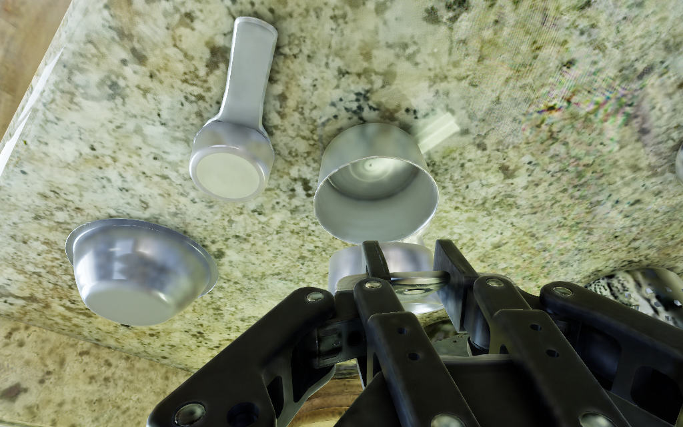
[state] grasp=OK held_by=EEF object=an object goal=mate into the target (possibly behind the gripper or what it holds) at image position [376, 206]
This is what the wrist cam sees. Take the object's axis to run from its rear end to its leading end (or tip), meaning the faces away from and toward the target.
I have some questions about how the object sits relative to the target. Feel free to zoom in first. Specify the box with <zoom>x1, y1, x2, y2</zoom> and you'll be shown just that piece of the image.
<zoom>230, 120, 470, 360</zoom>
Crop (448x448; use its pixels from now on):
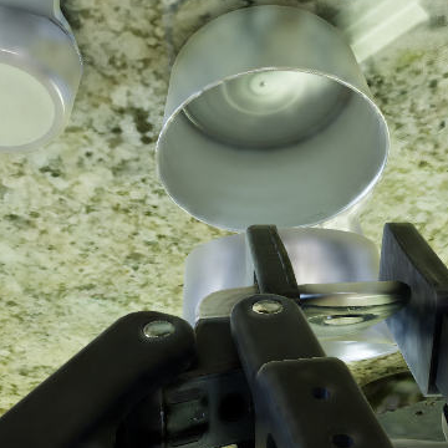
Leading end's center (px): (280, 252)
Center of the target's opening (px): (272, 161)
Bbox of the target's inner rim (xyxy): [159, 72, 386, 232]
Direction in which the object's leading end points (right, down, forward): [-0.04, -0.93, 0.35]
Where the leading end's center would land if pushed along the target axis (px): (271, 178)

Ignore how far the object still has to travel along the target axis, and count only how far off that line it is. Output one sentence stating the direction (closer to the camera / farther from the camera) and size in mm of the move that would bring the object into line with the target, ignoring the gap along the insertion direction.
Move it 9.0 mm closer to the camera.

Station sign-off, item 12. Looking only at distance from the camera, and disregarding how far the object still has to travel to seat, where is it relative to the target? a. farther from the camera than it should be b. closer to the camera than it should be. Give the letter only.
a

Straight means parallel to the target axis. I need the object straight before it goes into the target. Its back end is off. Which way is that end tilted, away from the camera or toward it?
Away from the camera.
